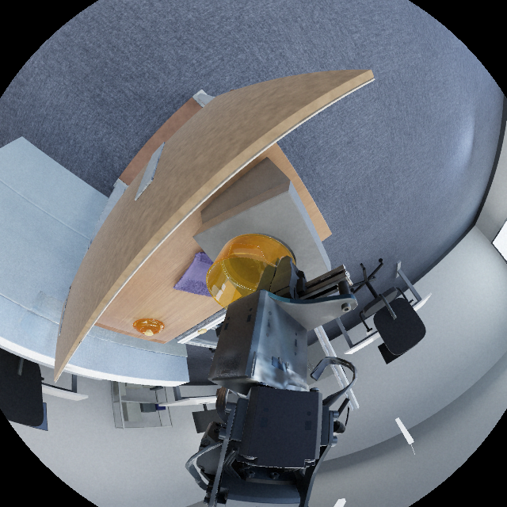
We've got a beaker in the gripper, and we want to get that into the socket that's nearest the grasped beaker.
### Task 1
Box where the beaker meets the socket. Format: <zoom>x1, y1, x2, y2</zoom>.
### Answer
<zoom>210, 180, 360, 330</zoom>
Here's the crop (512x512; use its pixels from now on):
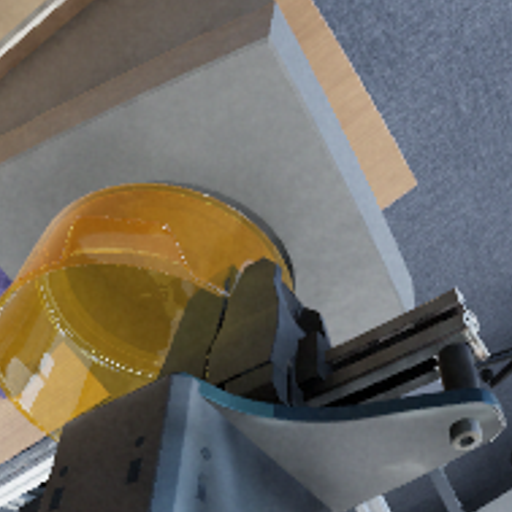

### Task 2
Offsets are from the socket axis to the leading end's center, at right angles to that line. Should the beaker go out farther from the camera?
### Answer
Yes

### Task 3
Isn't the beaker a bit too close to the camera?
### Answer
Yes

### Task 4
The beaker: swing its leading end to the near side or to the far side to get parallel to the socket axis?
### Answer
Near side

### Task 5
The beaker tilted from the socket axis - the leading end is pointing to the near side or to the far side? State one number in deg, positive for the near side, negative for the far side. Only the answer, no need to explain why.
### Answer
-2
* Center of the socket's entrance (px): (176, 280)
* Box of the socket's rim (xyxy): [64, 181, 294, 360]
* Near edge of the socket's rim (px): (204, 187)
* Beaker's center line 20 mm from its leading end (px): (148, 336)
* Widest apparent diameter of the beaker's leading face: 258 px
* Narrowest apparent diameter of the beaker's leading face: 193 px
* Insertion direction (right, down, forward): [0.21, -0.62, 0.76]
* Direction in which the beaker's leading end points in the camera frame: [0.21, -0.59, 0.78]
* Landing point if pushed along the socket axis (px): (178, 238)
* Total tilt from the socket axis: 2 deg
